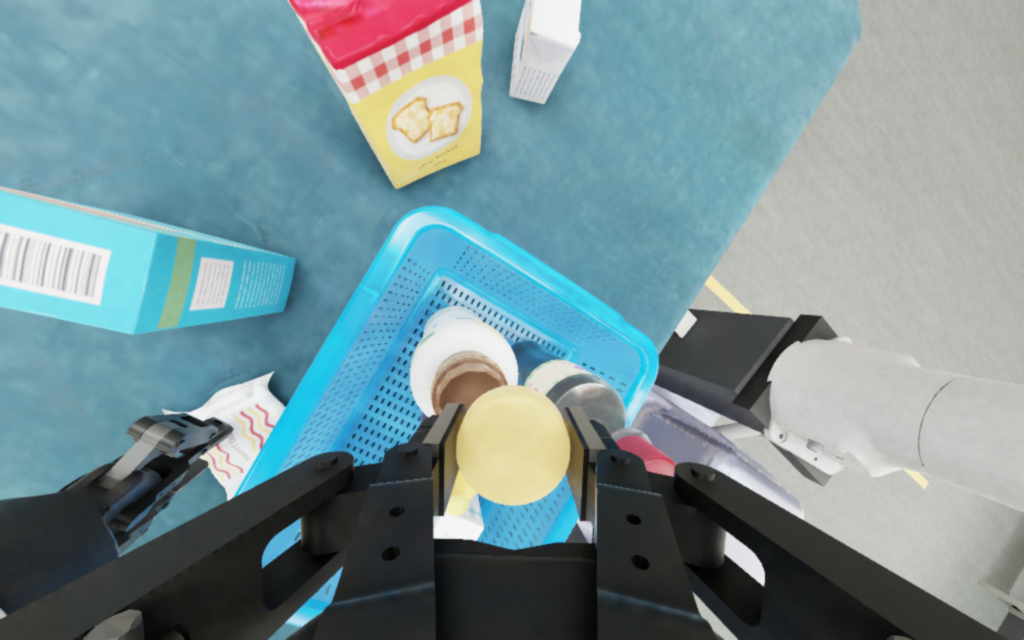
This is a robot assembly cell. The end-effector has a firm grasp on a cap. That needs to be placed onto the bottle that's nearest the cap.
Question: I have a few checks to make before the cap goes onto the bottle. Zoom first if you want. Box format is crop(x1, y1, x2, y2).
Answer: crop(360, 300, 600, 540)
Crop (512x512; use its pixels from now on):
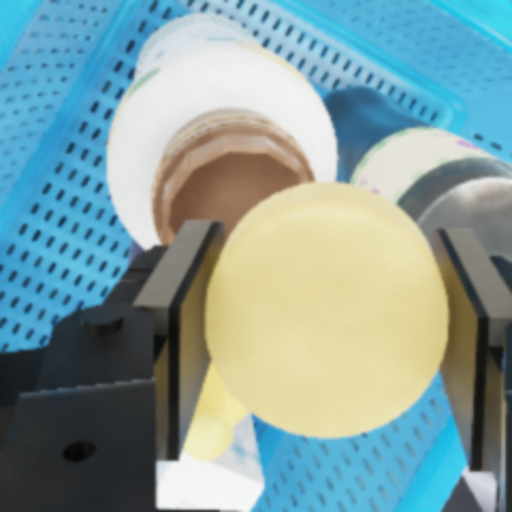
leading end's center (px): x=327, y=287
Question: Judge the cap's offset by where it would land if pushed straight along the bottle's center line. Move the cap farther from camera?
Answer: No
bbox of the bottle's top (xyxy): [160, 145, 319, 297]
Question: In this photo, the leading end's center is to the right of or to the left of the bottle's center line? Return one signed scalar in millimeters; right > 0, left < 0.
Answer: +10.9
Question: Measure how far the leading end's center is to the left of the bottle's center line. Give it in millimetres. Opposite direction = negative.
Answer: -10.9
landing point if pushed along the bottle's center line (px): x=300, y=232
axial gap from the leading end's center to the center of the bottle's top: 26.9 mm
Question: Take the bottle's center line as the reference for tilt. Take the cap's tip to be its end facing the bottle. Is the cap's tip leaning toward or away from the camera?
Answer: It's leaning away from the camera.
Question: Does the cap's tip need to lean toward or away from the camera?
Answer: It needs to lean toward the camera.
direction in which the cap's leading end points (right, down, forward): [0.02, -0.09, 1.00]
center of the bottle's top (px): x=242, y=222
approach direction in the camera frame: [-0.22, -0.10, 0.97]
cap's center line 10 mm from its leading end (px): x=326, y=314
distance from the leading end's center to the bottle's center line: 13.2 mm
